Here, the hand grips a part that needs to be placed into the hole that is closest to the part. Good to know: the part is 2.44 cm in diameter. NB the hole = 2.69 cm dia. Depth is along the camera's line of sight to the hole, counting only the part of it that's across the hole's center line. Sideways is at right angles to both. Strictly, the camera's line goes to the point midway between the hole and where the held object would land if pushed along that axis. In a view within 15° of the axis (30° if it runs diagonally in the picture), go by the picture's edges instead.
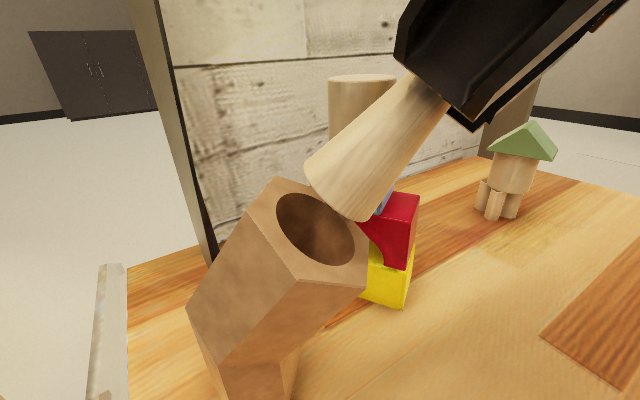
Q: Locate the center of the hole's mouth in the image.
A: x=317, y=226
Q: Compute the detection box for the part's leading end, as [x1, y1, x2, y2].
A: [302, 161, 368, 223]
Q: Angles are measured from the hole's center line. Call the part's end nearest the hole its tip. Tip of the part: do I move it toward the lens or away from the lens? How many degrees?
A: Away from the lens, 5.4°
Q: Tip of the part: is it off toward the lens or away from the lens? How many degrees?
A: Toward the lens, 5.4°
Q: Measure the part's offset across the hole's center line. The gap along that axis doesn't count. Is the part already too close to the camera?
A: No
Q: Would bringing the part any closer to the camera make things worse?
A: No
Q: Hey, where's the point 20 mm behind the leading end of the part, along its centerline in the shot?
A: x=385, y=137
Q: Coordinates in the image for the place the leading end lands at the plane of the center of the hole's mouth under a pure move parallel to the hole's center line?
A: x=317, y=214
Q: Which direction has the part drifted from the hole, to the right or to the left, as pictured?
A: It has drifted to the left.
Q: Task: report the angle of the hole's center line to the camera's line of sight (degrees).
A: 56.2
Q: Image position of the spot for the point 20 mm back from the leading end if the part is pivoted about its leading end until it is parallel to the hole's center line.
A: x=381, y=135
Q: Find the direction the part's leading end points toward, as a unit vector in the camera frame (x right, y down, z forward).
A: [-0.61, 0.68, 0.41]
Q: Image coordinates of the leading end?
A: x=336, y=190
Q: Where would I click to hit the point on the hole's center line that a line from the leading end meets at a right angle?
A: x=337, y=202
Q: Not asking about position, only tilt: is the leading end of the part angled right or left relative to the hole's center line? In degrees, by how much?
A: 2.8° left
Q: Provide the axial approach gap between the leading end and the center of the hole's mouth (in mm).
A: 10.3
